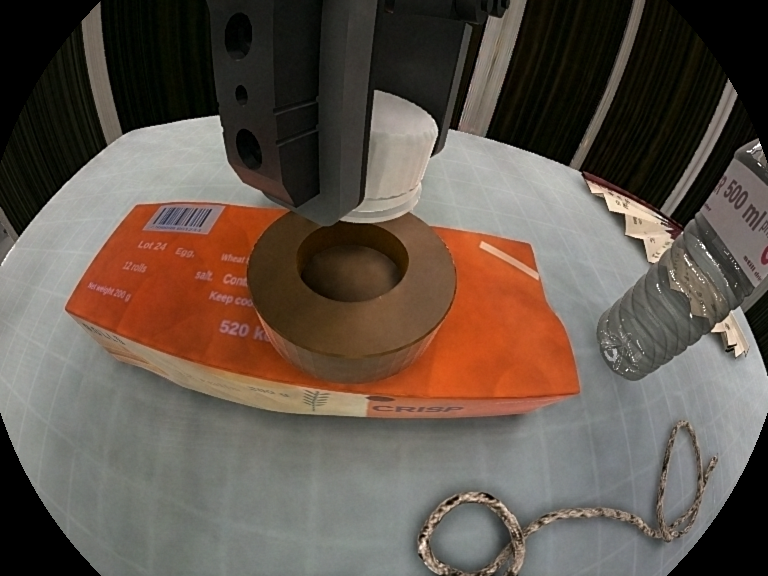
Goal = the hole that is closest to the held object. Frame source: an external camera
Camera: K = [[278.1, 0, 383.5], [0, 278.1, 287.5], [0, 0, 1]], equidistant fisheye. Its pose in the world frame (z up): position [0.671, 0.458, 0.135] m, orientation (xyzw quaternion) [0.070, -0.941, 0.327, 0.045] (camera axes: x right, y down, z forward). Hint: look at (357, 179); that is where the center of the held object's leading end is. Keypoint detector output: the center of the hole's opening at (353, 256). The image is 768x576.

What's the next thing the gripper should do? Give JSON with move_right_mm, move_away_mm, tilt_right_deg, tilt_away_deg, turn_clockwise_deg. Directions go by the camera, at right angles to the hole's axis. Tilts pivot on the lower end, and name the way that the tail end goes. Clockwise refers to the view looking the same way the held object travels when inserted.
{"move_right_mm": 0.6, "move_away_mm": -0.1, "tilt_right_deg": -7, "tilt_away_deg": 4, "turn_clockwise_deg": 0}

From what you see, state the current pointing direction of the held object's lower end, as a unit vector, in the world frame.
[0.13, -0.05, -0.99]

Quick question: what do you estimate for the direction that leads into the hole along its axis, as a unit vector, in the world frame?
[0.00, 0.00, -1.00]

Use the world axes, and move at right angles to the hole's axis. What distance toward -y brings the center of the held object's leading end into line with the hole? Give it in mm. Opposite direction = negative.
0.0

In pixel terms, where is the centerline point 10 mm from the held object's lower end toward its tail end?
(366, 142)

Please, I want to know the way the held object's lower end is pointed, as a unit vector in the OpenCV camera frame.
[-0.25, 0.54, 0.80]

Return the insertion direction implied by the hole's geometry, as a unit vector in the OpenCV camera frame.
[-0.13, 0.61, 0.78]

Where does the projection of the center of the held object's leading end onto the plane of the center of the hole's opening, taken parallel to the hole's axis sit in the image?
(351, 256)

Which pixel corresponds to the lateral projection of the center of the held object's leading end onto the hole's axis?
(359, 179)
